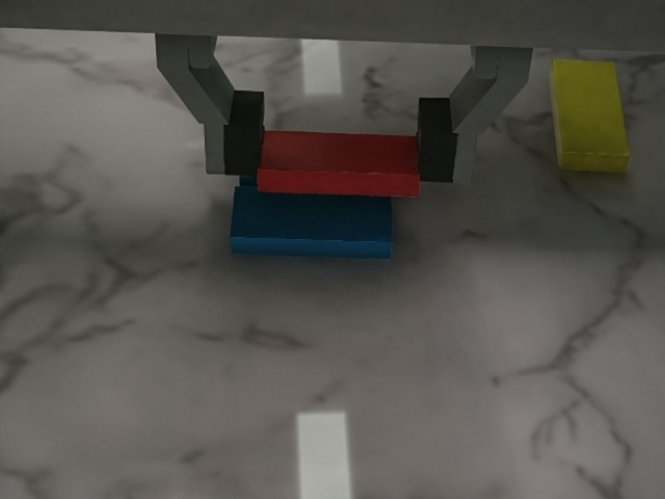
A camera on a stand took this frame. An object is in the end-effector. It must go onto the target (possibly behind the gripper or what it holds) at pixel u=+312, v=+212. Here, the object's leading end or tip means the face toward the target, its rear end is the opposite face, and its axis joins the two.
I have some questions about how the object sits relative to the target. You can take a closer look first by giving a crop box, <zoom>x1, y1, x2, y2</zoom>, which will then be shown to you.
<zoom>140, 10, 480, 350</zoom>
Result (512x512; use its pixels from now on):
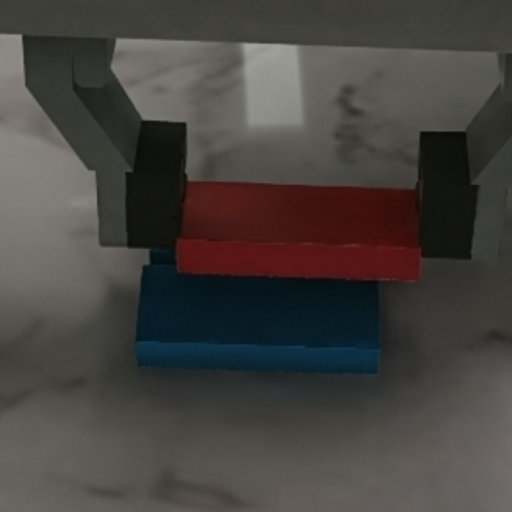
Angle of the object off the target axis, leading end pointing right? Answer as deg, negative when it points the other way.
0
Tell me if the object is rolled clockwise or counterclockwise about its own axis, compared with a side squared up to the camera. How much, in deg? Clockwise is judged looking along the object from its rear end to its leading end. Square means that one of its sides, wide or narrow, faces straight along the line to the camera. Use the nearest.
0 deg
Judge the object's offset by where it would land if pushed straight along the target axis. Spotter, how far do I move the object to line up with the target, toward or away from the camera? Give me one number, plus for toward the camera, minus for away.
+10.6 mm
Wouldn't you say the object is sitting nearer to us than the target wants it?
No
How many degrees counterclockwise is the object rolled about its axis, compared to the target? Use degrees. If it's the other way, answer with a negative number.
-1
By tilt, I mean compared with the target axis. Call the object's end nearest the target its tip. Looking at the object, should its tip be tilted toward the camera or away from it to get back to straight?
away
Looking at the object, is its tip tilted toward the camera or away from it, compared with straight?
toward
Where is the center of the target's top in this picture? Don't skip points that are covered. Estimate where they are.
(258, 305)
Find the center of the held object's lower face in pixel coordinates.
(298, 246)
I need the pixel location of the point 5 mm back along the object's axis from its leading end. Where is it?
(299, 223)
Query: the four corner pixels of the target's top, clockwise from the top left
(141, 262), (379, 269), (381, 349), (133, 341)
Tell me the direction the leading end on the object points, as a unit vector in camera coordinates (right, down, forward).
[-0.03, 0.79, 0.61]
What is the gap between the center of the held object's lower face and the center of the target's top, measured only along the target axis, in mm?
4.7 mm
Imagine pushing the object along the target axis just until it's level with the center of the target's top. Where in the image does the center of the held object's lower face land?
(298, 265)
